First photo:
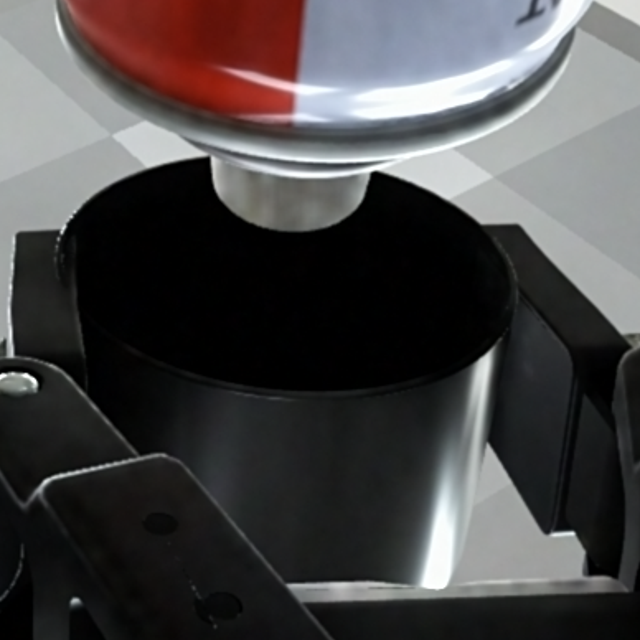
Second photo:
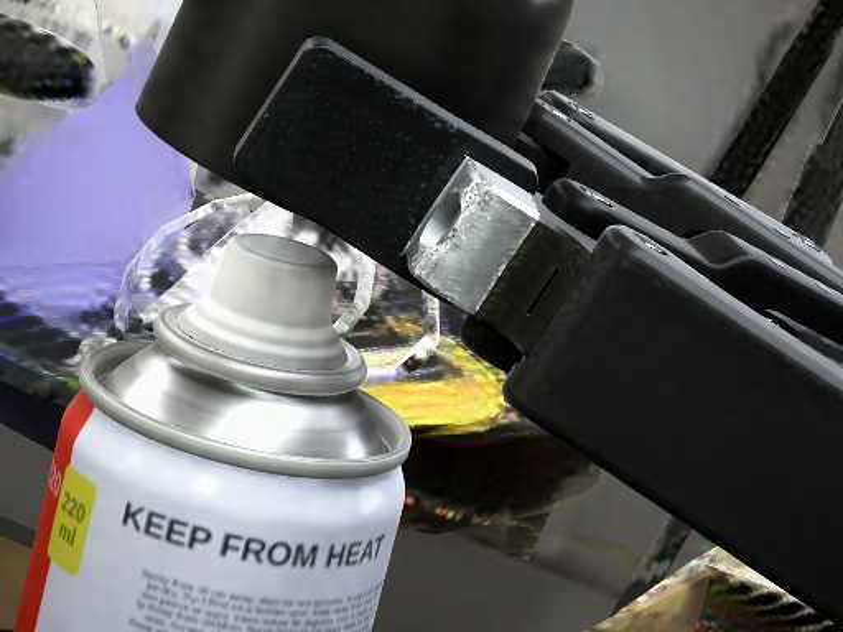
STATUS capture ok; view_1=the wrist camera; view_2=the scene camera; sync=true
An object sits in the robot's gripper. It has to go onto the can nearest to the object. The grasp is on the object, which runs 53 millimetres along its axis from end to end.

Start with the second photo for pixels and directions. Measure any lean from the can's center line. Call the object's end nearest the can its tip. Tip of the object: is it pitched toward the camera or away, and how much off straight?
Toward, 2.6°
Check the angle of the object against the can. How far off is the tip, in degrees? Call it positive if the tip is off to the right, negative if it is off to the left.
-10.7°
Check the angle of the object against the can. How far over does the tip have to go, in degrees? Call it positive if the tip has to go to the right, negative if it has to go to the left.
+10.7°
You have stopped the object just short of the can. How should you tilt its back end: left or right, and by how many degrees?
Left, 10.7°
